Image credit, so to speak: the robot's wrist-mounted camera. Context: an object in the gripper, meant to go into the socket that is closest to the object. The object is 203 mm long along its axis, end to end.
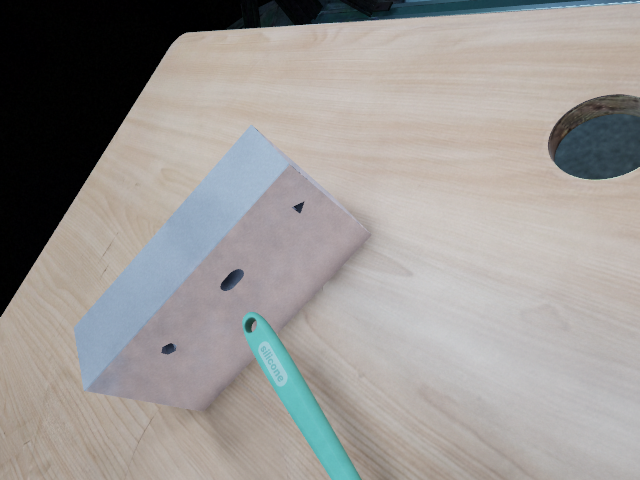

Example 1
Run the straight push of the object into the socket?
Not yet. Tilt the object's back end 6 degrees nearer to the camera, pivoting on its leading end. Move the object 1.9 mm to the right and 1.8 mm further from the camera. Then slide it straight in.
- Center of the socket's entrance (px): (232, 280)
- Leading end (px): (247, 314)
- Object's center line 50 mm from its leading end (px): (296, 395)
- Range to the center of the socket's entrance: 25.7 cm
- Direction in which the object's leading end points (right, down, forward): [-0.52, -0.61, 0.60]
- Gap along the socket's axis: 28.5 mm
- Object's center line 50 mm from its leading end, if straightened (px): (290, 392)
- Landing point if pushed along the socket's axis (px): (228, 279)
